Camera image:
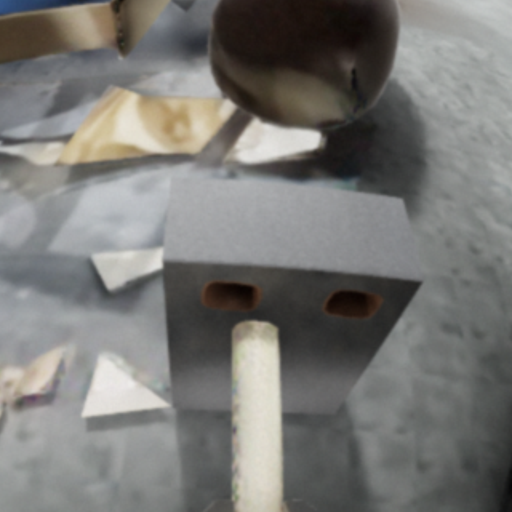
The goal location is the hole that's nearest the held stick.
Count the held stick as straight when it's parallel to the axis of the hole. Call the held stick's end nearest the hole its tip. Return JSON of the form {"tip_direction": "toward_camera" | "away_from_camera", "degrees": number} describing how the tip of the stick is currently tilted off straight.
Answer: {"tip_direction": "toward_camera", "degrees": 6}

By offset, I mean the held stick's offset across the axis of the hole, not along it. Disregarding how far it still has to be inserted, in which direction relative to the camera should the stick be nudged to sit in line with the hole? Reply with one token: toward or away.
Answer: toward

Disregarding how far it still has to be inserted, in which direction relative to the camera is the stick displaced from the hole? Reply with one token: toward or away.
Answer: away

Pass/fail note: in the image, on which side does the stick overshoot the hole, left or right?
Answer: Right

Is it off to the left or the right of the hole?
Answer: right

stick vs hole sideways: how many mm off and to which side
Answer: 5.8 mm, right
